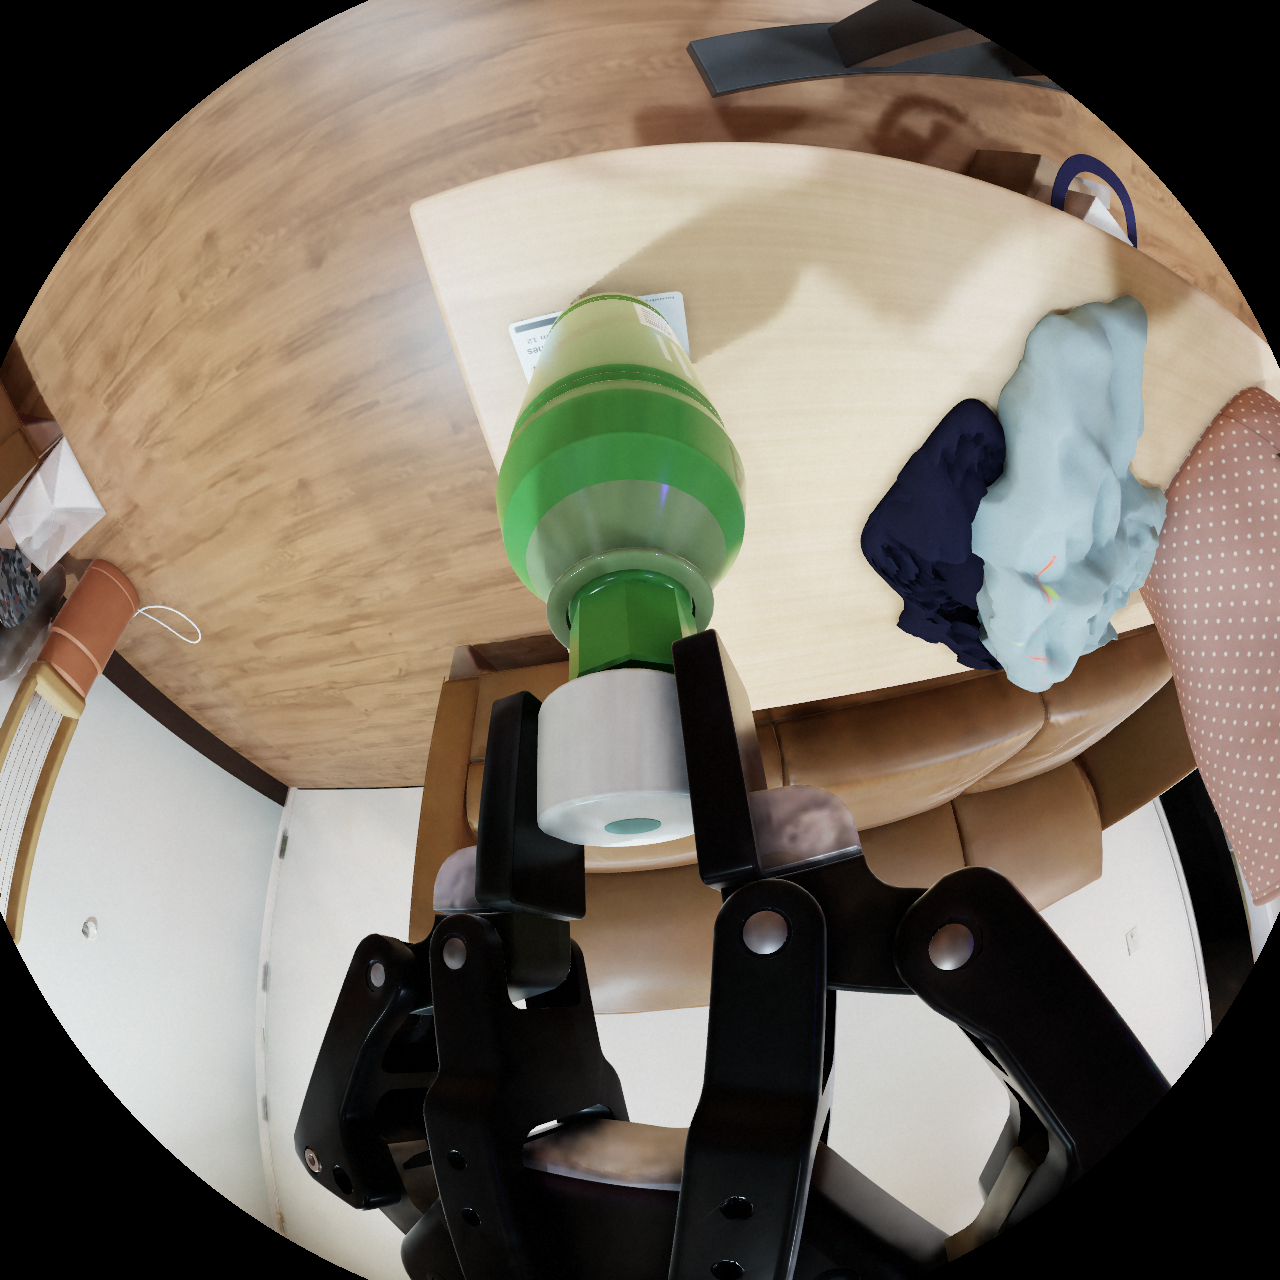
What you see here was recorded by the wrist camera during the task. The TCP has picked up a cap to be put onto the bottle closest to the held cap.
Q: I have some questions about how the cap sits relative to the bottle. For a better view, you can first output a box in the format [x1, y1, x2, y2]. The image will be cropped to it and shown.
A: [430, 560, 750, 880]
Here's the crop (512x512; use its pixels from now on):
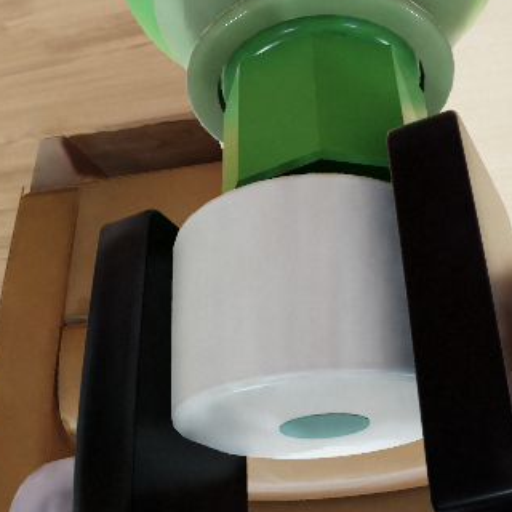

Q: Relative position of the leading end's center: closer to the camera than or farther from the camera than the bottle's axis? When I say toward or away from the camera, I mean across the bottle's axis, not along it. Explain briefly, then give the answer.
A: Leading end at [309, 246], bottle at [331, 217]
Gap along the axis ≈ 2.2 mm
Pushed straight on, it lands at [308, 229]
Its miss has a component of 10.1 px farther from the camera
Scale that way ≈ 4.78 px/mm
Offset = 10.1 / 4.78 = 2.1 mm
Answer: Farther

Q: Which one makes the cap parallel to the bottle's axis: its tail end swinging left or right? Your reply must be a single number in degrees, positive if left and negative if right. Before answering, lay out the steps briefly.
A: Leading end at [309, 246]
20 mm back along its center line: [324, 420]
If it were straight, that would be at [320, 419]
The difference has a component of 3.0 px right
At about 10.17 px/mm, that's 3.0 / 10.17 = 0.3 mm
Its tail end leans asin(0.3 / 20) = 1° that way, so its leading end points left
Answer: 1

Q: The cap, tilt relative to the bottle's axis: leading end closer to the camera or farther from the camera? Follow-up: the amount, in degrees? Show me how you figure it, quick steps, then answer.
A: If it were straight, the cap would be seen about 60° from end-on
It's seen about 61° from end-on
Its tail end leans 61 - 60 = 1° farther from the camera, so its leading end points closer to the camera
Answer: 1° closer
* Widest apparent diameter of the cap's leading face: 269 px
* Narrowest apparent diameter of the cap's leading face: 132 px
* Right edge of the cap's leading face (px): [443, 234]
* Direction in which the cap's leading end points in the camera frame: [-0.09, -0.79, 0.61]
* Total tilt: 2°
